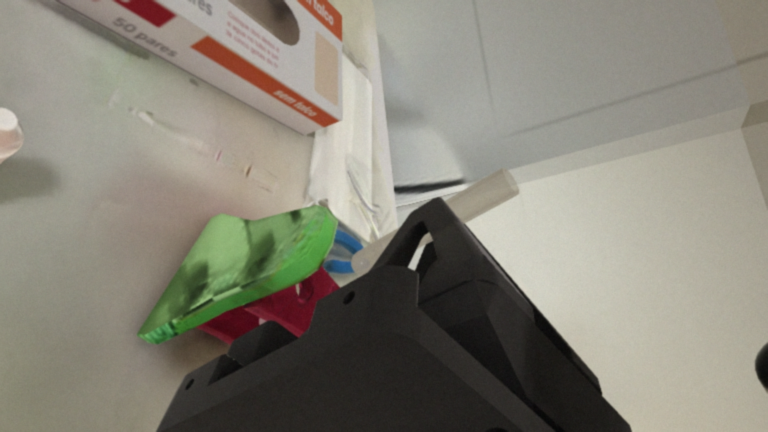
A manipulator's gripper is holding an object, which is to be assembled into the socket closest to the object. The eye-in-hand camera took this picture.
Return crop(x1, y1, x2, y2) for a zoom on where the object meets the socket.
crop(200, 200, 410, 410)
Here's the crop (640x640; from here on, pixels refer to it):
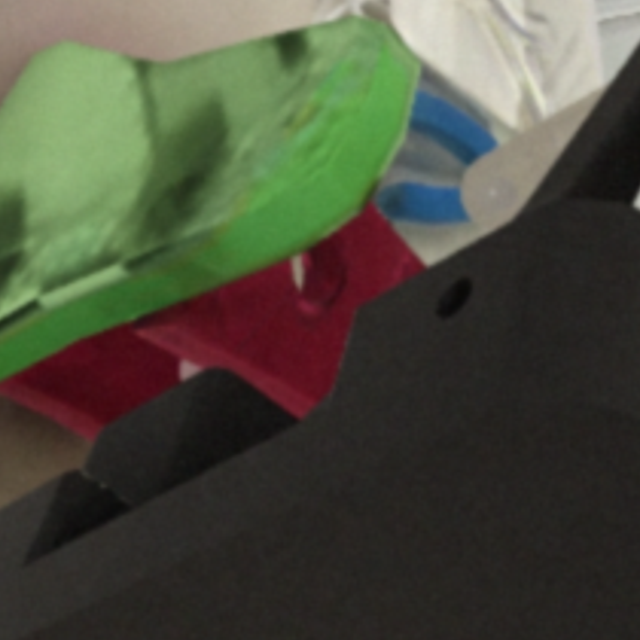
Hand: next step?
Swing the object's back end 15 degrees down in the image and 3 degrees away from the camera, pivoting on its leading end. Move the object 3.8 mm down in the image and 9.4 mm away from the camera. Then push it straight in.
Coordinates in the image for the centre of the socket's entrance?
(320, 261)
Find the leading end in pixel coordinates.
(471, 207)
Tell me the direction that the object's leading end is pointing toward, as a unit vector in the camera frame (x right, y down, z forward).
[-0.75, 0.46, 0.48]
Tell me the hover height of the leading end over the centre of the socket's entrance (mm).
37.0 mm
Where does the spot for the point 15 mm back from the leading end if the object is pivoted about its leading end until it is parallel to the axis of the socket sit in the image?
(561, 189)
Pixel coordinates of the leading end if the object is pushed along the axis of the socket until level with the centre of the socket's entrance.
(276, 245)
